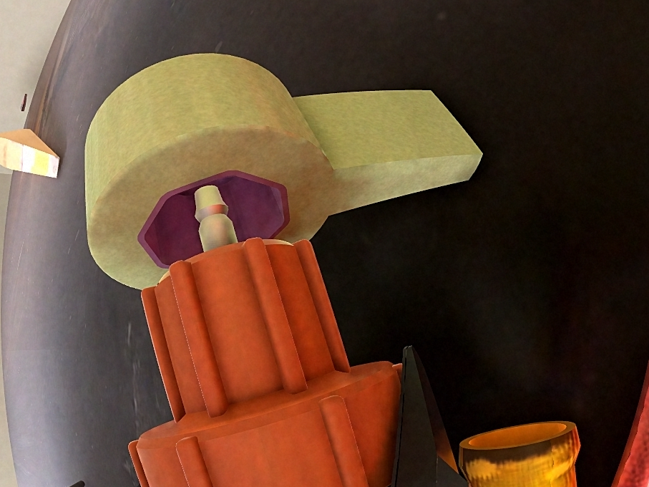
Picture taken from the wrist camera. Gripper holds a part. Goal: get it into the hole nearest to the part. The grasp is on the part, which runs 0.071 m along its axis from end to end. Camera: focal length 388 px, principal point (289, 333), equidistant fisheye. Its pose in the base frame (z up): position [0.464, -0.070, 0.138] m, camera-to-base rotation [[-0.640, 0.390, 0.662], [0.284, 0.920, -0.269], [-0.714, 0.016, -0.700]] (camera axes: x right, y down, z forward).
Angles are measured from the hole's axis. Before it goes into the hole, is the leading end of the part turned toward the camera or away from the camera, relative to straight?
toward

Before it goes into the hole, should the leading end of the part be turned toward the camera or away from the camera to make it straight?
away

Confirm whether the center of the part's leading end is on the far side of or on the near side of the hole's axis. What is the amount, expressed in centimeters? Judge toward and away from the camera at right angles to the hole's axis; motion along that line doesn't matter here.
2.07 cm to the near side

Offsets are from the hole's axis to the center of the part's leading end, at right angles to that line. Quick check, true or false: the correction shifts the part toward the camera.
False

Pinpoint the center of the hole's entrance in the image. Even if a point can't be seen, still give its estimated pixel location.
(217, 228)

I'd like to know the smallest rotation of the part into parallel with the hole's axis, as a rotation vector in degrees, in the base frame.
[8, 0, 12]

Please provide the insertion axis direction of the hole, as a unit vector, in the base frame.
[0.06, -1.00, 0.00]

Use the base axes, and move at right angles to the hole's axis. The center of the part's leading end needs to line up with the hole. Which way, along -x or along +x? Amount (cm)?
1.55 cm +x

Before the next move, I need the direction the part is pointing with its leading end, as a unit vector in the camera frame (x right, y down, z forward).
[-0.29, -0.96, 0.06]

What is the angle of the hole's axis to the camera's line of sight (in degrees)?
54

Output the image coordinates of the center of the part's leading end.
(206, 191)

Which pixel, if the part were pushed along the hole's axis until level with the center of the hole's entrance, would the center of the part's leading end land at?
(203, 183)

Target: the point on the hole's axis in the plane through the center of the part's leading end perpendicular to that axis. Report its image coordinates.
(219, 236)

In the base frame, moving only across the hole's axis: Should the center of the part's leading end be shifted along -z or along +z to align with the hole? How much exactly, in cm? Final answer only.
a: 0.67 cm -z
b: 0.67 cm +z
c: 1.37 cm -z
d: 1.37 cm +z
c
